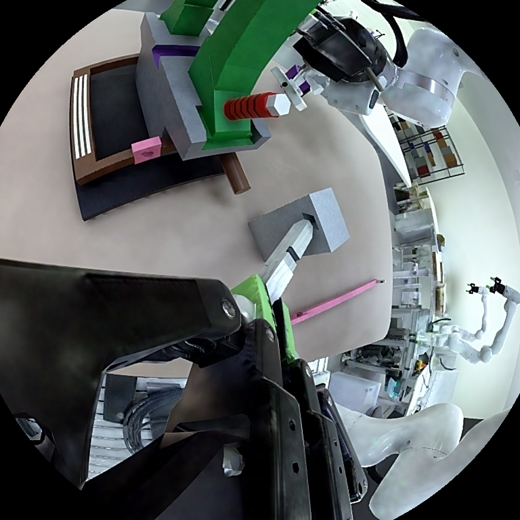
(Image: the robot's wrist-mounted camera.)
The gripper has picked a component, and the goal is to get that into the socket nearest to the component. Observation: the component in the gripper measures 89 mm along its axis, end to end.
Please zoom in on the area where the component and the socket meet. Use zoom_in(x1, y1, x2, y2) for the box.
zoom_in(260, 180, 360, 280)
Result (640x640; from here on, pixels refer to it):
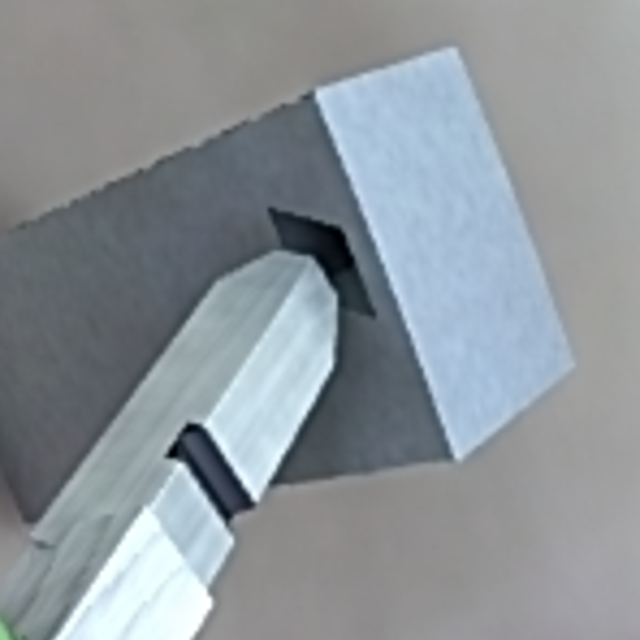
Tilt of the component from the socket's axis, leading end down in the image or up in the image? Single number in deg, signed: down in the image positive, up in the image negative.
-17
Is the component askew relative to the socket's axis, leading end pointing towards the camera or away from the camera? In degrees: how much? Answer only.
away, 8 degrees
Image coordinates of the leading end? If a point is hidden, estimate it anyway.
x=307, y=273
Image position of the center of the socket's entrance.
x=321, y=261
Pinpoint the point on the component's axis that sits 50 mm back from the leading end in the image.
x=141, y=529
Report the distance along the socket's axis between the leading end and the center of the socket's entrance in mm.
3.4 mm
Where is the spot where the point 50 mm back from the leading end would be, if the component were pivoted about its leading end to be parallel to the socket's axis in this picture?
x=15, y=423
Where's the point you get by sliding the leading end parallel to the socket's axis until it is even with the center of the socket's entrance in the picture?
x=322, y=265
